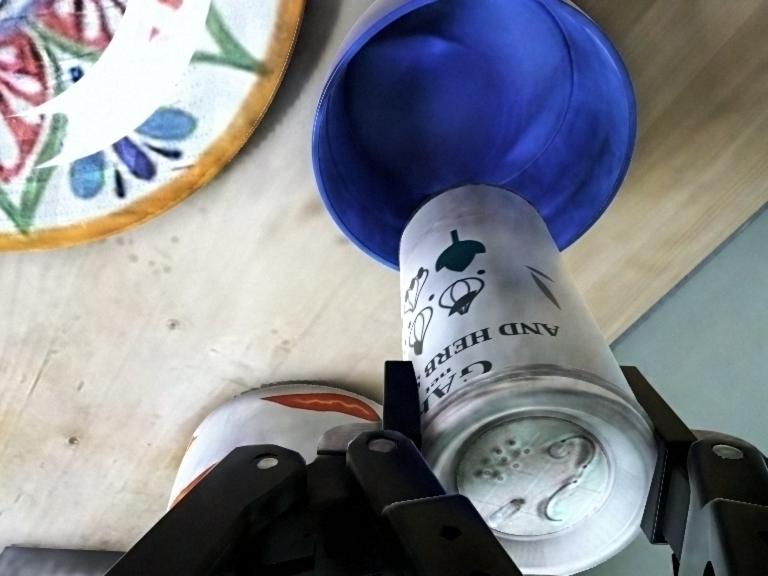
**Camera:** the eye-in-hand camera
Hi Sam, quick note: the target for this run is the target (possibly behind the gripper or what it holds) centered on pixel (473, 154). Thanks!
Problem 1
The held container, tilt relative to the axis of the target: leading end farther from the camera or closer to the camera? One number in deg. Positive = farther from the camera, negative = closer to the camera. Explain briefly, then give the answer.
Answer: Leading end at (474, 254)
50 mm back along its center line: (493, 333)
If it were straight, that would be at (496, 359)
The difference has a component of 24.8 px closer to the camera
At about 2.73 px/mm, that's 24.8 / 2.73 = 9.1 mm
Its rear end leans asin(9.1 / 50) = 10° that way, so its leading end points farther from the camera
=> 10
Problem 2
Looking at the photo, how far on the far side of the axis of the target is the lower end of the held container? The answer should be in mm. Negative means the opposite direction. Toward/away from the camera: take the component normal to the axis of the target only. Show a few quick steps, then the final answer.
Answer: Leading end at (474, 254), target at (473, 154)
Gap along the axis ≈ 24.5 mm
Pushed straight in, it lands at (465, 214)
Its miss has a component of 56.2 px farther from the camera
Scale that way ≈ 2.52 px/mm
Offset = 56.2 / 2.52 = 22.3 mm
=> 22.3
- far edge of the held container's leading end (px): (490, 319)
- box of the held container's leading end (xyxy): [398, 181, 550, 320]
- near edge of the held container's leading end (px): (456, 183)
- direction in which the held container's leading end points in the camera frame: [0.01, -0.46, 0.89]
